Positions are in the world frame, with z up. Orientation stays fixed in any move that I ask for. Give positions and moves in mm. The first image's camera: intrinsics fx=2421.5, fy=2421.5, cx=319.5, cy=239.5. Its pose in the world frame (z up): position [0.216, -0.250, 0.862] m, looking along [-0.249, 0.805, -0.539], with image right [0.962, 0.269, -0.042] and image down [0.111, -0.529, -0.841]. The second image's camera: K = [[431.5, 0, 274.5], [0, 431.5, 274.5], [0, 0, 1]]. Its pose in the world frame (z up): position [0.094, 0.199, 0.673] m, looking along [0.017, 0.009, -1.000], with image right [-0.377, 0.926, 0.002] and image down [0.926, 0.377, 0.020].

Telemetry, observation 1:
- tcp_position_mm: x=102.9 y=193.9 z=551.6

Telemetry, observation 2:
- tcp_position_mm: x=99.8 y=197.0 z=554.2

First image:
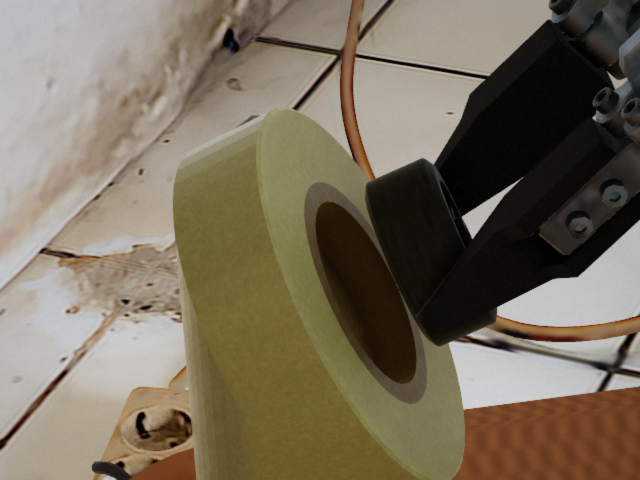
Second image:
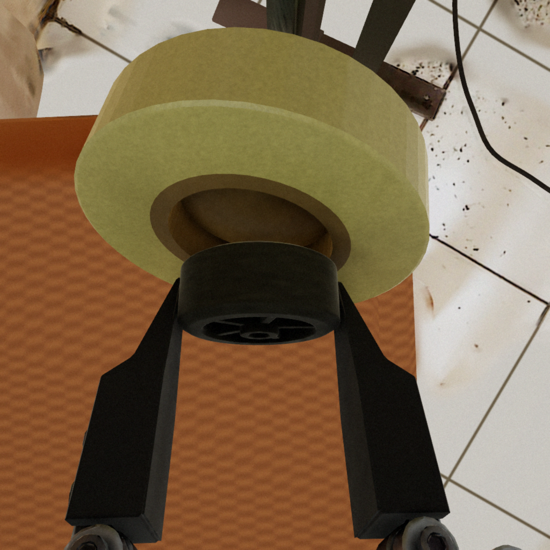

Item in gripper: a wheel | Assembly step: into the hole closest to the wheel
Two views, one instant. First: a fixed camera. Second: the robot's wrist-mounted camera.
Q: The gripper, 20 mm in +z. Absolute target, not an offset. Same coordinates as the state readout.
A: x=99.8 y=197.0 z=574.2
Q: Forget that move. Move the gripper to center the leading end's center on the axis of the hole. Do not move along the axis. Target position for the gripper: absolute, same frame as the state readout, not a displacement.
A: x=100.8 y=193.4 z=553.8
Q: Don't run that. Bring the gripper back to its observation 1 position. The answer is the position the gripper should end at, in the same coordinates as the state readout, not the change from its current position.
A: x=102.9 y=193.9 z=551.6
